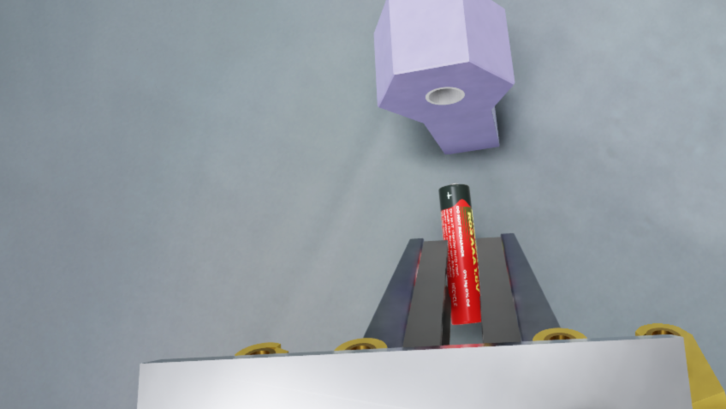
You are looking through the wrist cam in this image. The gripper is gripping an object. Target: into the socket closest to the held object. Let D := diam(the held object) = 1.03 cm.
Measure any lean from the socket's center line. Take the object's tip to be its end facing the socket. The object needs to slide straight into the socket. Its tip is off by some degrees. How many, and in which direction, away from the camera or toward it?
5 degrees, toward the camera.
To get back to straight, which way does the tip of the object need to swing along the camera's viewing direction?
Away from the camera
